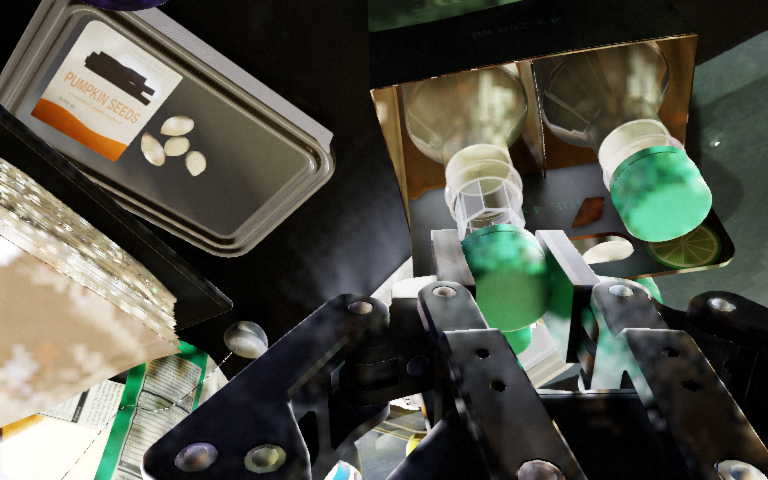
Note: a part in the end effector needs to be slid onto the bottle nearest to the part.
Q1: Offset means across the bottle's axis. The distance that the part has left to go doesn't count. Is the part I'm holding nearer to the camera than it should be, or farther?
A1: It's nearer than it should be.
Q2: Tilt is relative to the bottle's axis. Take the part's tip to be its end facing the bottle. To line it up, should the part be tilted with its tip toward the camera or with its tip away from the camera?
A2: Tilt it 8° with its tip toward the camera.
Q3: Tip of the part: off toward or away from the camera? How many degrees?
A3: Away, 8°
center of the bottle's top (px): [492, 231]
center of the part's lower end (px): [496, 258]
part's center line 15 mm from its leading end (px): [505, 294]
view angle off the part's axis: 41°
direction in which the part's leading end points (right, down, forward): [0.00, -0.61, 0.79]
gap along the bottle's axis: 16.4 mm
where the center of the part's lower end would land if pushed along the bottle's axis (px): [488, 219]
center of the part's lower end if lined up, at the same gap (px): [500, 270]
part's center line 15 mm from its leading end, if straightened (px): [505, 299]
